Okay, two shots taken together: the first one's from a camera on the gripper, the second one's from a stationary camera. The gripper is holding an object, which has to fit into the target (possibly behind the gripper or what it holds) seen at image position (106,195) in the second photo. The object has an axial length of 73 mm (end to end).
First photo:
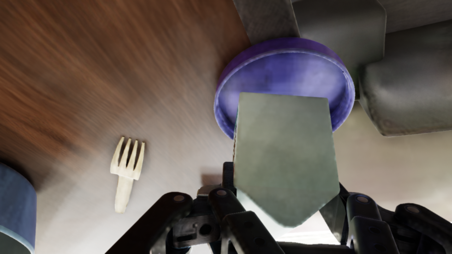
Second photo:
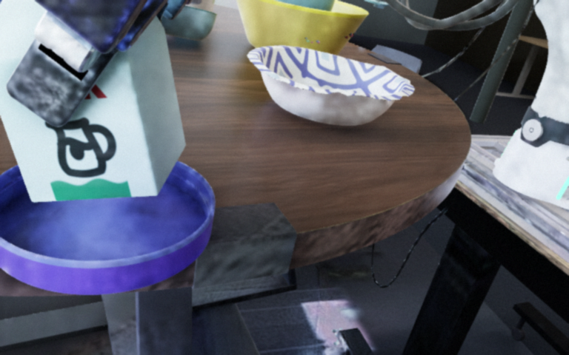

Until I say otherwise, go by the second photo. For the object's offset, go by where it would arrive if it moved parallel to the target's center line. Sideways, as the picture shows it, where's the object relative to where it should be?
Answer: Too far right

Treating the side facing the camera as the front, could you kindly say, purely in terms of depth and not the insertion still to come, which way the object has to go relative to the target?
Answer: Toward the front

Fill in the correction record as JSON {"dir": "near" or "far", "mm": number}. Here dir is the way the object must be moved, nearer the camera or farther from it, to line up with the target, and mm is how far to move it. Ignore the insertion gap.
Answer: {"dir": "near", "mm": 4.7}

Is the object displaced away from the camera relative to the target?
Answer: Yes

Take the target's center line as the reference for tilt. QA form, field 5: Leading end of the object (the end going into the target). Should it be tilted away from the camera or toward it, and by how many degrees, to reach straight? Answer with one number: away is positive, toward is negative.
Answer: 6°

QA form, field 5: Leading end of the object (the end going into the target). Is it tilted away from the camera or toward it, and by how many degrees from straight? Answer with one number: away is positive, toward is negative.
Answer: -6°

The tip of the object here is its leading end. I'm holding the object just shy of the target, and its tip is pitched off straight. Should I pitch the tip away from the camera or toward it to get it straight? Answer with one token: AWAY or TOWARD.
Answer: AWAY

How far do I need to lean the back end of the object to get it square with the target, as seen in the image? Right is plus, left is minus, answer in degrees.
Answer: 14°
